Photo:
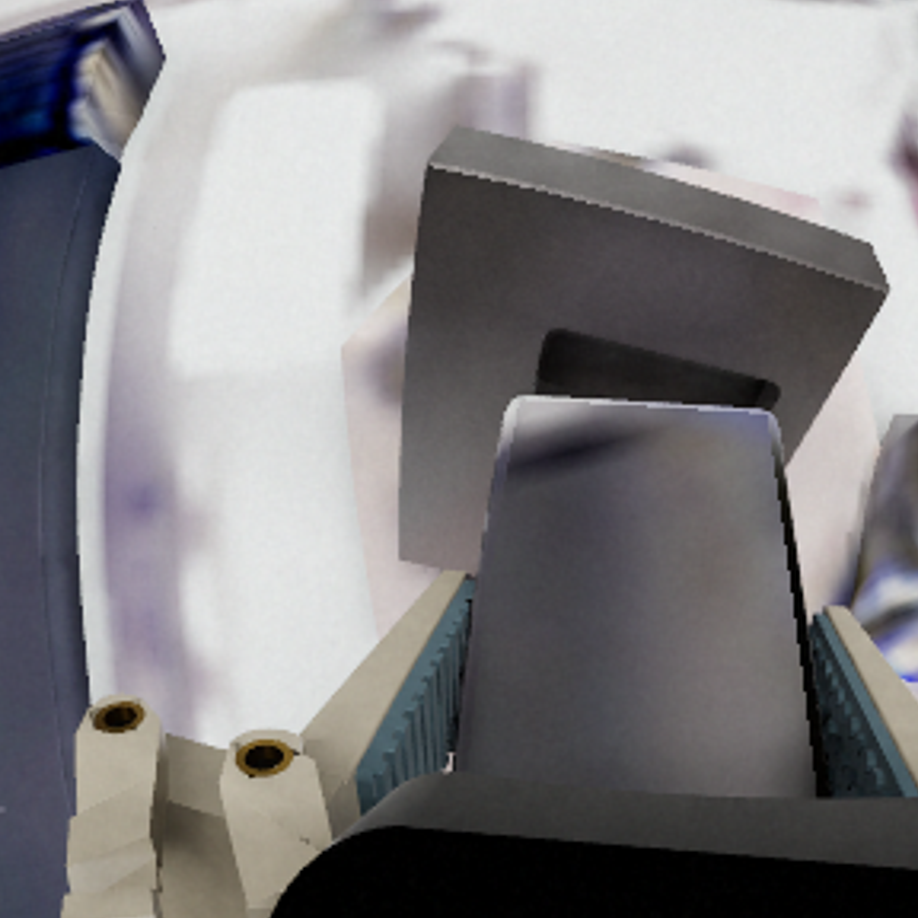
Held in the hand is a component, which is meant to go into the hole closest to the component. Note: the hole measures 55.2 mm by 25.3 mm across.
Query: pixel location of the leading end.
(640, 438)
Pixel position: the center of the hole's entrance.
(653, 397)
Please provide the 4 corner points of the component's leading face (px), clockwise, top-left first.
(511, 391), (774, 406), (753, 479), (518, 468)
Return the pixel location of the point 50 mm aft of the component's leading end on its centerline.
(638, 657)
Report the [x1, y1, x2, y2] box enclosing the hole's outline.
[527, 325, 785, 459]
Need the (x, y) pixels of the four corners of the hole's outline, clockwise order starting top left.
(547, 325), (785, 385), (745, 459), (527, 410)
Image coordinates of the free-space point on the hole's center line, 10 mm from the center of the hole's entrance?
(652, 426)
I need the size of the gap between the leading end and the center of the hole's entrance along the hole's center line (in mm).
17.6 mm
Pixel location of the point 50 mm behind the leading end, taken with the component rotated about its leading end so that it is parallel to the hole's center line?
(630, 649)
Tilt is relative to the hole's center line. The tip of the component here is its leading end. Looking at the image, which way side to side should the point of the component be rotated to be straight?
Right
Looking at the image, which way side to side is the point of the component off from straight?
Left
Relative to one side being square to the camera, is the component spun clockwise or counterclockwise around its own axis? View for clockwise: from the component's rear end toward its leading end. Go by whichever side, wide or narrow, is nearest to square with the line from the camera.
clockwise
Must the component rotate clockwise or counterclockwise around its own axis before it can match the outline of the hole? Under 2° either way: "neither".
clockwise
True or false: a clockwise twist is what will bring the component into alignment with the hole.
True
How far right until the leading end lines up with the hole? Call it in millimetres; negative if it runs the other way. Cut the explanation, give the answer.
2.6
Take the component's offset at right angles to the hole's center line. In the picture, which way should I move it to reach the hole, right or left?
right
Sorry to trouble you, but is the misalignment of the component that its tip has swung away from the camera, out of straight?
No
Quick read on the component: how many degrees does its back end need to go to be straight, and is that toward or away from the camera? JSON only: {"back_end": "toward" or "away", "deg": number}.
{"back_end": "toward", "deg": 3.4}
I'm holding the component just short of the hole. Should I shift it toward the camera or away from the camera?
I should shift it away from the camera.
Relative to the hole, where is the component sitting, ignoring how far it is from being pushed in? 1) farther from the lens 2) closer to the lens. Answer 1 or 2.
2
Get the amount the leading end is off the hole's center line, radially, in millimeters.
4.4 mm
